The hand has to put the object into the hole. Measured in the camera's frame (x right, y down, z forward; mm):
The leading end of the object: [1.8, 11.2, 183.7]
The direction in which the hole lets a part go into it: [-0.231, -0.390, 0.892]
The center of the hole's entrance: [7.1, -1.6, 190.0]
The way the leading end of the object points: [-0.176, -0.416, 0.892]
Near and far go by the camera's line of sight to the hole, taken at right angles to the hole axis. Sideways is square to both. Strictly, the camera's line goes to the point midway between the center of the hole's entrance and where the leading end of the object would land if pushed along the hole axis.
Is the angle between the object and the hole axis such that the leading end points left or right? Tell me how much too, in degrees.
Right, 3.5 deg
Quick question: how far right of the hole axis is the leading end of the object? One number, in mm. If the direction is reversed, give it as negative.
-11
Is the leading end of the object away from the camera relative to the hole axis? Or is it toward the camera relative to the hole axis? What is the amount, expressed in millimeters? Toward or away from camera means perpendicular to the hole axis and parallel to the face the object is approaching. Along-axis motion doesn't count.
Away, 4 mm
